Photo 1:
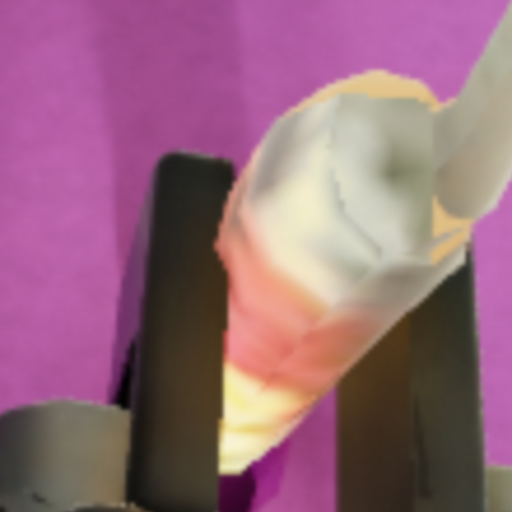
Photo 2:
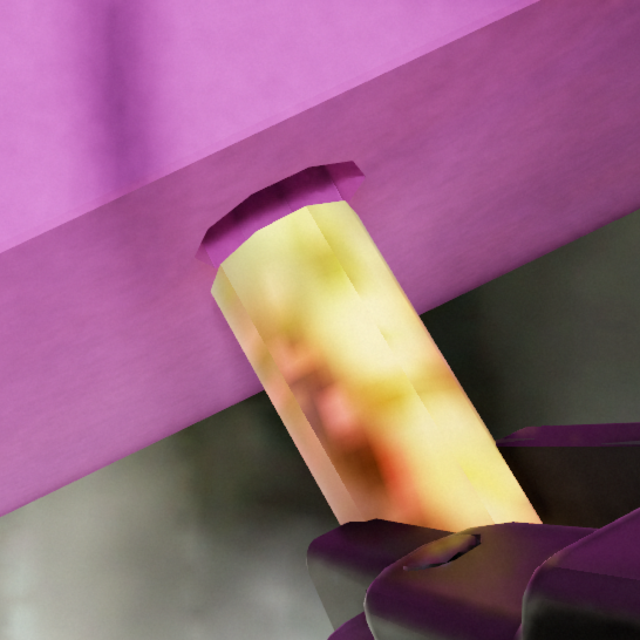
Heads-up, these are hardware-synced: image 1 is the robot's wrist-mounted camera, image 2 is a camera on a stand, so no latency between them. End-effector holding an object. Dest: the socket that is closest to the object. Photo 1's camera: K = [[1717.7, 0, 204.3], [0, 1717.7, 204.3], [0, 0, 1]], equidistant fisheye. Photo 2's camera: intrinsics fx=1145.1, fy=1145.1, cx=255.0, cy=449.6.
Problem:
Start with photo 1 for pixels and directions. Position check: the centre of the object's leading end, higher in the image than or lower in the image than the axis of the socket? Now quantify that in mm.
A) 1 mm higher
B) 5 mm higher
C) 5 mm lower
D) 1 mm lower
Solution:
B
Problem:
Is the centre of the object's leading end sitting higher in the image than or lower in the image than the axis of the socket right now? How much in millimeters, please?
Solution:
higher, 5 mm
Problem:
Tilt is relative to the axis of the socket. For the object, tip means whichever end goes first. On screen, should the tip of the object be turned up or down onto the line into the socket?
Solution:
down
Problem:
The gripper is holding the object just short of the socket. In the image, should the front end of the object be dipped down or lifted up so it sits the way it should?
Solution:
down
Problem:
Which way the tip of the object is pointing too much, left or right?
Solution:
It points too much to the right.
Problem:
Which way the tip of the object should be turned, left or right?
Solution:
It should be turned to the left.
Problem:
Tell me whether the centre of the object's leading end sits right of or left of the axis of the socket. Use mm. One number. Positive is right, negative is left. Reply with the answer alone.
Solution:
0
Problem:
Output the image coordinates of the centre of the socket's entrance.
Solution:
[205, 441]
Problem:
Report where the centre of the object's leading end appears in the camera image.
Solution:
[212, 397]
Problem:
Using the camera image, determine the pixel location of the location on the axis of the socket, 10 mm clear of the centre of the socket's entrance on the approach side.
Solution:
[223, 413]
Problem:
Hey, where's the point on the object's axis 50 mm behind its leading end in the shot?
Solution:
[311, 240]
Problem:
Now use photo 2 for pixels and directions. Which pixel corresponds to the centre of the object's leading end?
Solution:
[283, 251]
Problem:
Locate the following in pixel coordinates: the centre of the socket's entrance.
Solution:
[280, 217]
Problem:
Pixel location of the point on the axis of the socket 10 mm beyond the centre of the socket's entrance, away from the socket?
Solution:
[323, 300]
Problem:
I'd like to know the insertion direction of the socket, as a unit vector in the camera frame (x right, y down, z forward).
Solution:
[-0.44, -0.89, 0.15]
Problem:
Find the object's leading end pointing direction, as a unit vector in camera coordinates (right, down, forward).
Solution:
[-0.47, -0.86, 0.21]
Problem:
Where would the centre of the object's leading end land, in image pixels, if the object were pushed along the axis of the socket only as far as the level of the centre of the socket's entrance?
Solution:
[274, 234]
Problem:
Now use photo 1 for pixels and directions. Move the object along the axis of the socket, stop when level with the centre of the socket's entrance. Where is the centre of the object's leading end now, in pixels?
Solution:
[208, 402]
